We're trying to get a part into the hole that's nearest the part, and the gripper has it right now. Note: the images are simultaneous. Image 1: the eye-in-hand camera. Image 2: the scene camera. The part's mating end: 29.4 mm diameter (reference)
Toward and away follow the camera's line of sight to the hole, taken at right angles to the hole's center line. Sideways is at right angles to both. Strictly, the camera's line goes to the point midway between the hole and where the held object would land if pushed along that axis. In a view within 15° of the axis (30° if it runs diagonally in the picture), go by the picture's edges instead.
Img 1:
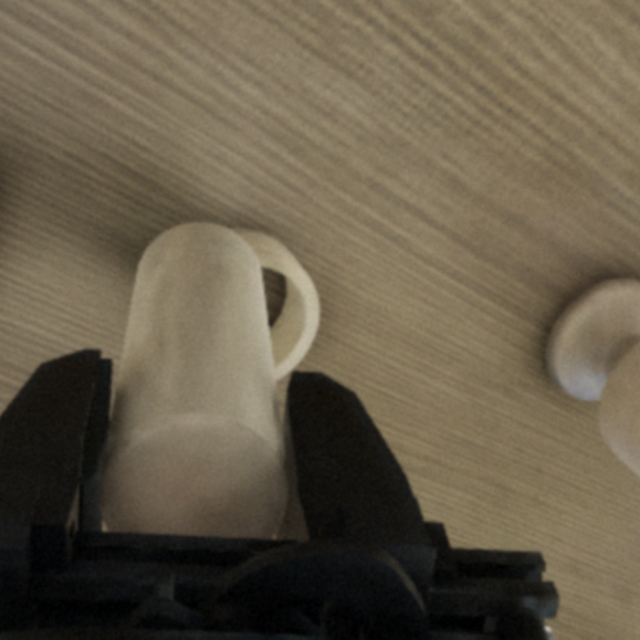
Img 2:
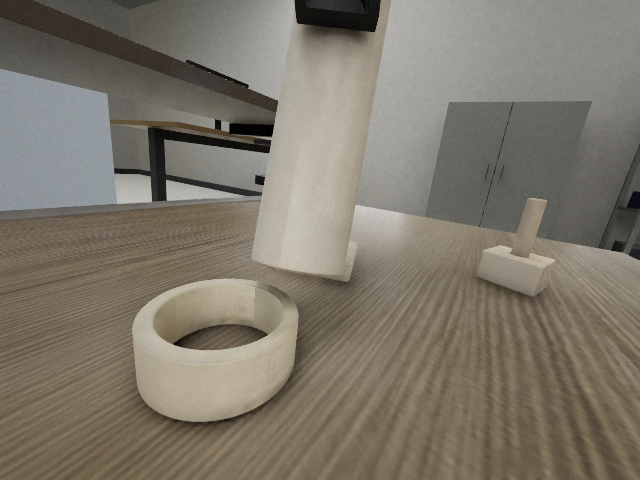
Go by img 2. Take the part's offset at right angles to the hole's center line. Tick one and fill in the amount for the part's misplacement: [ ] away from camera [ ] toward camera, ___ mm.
Away from camera, 11.5 mm
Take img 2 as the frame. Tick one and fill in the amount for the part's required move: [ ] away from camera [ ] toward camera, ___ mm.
Toward camera, 11.5 mm
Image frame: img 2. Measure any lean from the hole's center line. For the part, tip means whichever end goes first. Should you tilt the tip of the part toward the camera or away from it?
away
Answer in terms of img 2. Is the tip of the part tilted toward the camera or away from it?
toward
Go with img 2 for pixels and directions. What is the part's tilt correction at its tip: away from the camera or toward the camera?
The tip needs 14.2° away from the camera.
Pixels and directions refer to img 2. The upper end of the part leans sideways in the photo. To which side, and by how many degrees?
Right, 6.4°
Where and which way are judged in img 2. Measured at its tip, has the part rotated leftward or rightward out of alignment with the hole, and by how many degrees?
Leftward, 6.4°
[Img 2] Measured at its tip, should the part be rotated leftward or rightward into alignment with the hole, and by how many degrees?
Rightward, 6.4°
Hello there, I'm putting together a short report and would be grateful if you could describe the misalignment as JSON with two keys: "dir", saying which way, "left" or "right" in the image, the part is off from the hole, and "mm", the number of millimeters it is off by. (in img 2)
{"dir": "right", "mm": 20.6}
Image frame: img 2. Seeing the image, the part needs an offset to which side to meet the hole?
The left
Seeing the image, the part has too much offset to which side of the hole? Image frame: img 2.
The right
